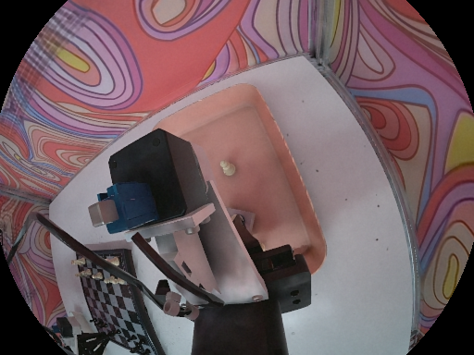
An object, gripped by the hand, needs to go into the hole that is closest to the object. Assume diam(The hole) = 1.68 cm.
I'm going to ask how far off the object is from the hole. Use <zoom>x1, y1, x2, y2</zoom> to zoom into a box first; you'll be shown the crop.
<zoom>180, 170, 280, 270</zoom>
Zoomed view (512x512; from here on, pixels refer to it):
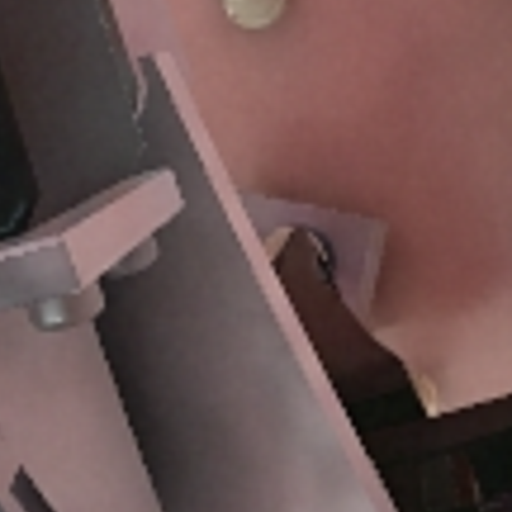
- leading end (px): (292, 259)
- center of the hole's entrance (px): (299, 260)
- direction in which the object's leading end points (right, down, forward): [0.14, 0.04, 0.99]
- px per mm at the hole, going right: 4.2
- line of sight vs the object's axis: 15°
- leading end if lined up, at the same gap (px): (294, 260)
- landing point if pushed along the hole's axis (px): (297, 259)
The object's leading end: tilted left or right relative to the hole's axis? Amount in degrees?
Hard to tell from this view: probably between 70° left and 3° right. A closer look or another angle would help.
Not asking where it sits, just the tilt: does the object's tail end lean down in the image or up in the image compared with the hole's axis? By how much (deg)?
Can't tell exactly from this view: probably between 47° up and 25° down. I'd look again from closer, or from another side.
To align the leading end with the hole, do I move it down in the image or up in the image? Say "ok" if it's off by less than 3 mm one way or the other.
ok
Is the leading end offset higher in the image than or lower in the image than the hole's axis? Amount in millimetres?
0.2 mm higher
